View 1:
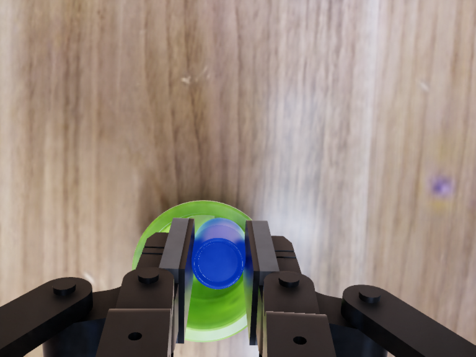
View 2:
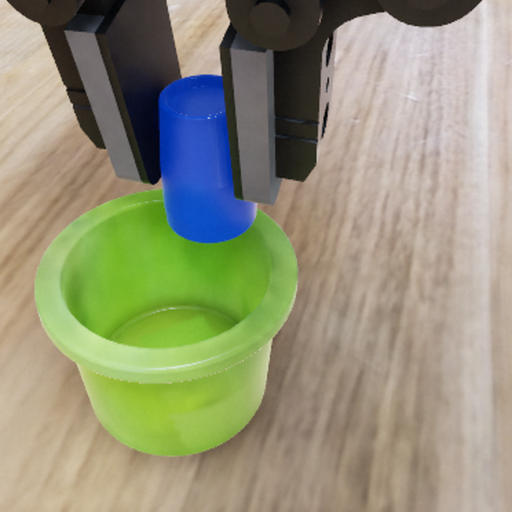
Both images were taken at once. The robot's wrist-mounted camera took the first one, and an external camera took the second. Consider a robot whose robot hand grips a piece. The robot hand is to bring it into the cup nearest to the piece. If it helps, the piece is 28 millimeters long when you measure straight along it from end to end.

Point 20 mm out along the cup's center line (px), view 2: (158, 180)
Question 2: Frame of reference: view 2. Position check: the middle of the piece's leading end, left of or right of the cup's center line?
Right
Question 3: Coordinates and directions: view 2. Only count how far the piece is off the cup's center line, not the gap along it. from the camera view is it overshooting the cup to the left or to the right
to the right
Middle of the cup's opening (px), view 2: (166, 263)
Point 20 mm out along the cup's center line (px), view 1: (200, 286)
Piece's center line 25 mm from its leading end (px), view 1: (218, 261)
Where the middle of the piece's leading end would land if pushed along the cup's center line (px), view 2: (212, 232)
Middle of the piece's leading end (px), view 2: (211, 212)
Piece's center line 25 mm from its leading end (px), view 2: (203, 108)
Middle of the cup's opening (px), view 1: (203, 272)
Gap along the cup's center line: 5 mm
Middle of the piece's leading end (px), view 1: (220, 243)
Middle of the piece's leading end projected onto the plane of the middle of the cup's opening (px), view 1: (220, 241)
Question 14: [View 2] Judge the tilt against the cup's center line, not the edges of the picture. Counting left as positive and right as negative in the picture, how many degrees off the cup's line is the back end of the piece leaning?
2°
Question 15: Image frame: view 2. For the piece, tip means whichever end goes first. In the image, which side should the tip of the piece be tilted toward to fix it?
Left
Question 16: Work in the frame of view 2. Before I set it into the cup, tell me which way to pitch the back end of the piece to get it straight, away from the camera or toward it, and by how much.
Away from the camera by 3°
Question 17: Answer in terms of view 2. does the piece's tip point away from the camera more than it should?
yes
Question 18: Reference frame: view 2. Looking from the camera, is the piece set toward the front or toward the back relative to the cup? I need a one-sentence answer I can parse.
It is set toward the back.
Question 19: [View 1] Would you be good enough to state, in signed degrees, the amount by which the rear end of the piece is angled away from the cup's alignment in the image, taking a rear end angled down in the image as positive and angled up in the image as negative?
+3°
